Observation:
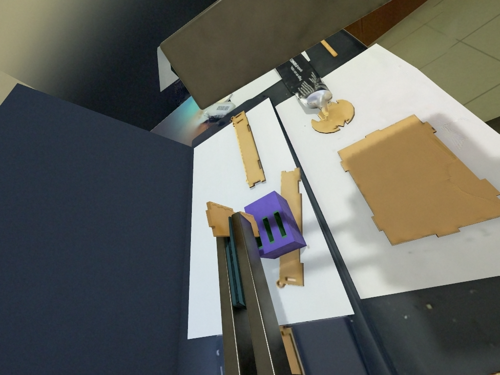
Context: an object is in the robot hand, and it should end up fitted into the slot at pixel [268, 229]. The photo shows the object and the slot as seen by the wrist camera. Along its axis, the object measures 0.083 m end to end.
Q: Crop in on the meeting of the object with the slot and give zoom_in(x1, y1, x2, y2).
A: zoom_in(200, 150, 310, 260)
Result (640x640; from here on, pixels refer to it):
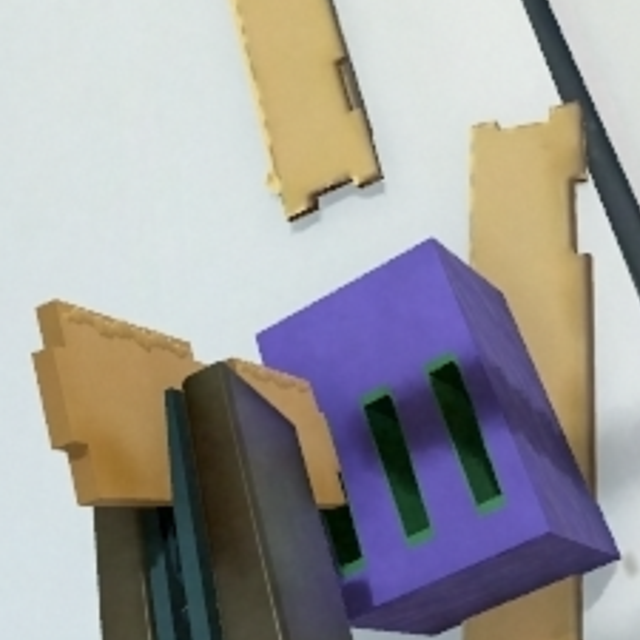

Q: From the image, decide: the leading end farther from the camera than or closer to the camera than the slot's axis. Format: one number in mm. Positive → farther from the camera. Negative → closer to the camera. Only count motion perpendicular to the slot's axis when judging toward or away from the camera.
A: +12.3

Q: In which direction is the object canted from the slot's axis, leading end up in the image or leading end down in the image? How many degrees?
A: up, 3°

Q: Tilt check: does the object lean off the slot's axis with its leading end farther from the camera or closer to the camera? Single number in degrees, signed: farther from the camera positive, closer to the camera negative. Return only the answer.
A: +13

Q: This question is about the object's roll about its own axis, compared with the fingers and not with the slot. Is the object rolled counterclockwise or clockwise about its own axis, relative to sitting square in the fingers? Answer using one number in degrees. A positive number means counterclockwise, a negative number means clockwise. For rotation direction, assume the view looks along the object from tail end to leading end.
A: -4
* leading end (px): [325, 444]
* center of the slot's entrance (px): [398, 462]
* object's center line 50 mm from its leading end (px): [197, 422]
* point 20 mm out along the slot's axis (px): [339, 440]
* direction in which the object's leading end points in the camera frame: [0.35, 0.24, 0.90]
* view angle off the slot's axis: 28°
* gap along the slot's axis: 3.2 mm
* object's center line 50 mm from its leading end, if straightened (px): [138, 375]
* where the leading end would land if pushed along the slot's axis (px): [335, 447]
